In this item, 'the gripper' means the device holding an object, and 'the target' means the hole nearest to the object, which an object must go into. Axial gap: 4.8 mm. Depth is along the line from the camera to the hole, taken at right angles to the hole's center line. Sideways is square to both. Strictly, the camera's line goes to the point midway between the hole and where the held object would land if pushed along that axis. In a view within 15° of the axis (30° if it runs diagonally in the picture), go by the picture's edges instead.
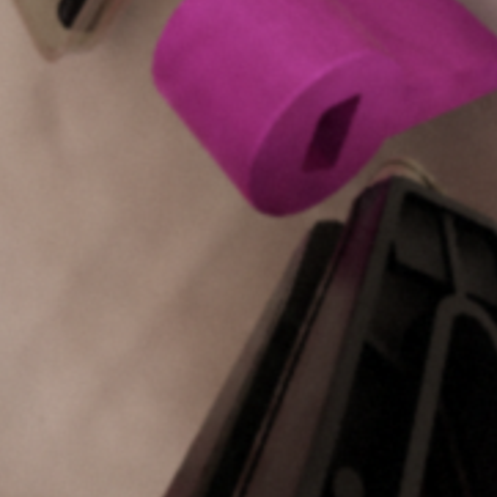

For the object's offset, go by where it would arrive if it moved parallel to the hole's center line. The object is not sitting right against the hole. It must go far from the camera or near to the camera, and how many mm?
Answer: Near to the camera, by 2 mm.
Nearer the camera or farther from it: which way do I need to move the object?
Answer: Nearer the camera.
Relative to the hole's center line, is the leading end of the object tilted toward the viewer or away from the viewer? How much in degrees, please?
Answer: 21° toward
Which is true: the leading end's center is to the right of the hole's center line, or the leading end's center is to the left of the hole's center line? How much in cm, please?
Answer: 0.0 cm
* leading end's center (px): x=367, y=177
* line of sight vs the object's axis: 84°
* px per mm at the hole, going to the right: 10.8
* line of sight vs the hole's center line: 61°
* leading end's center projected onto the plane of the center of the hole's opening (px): x=336, y=143
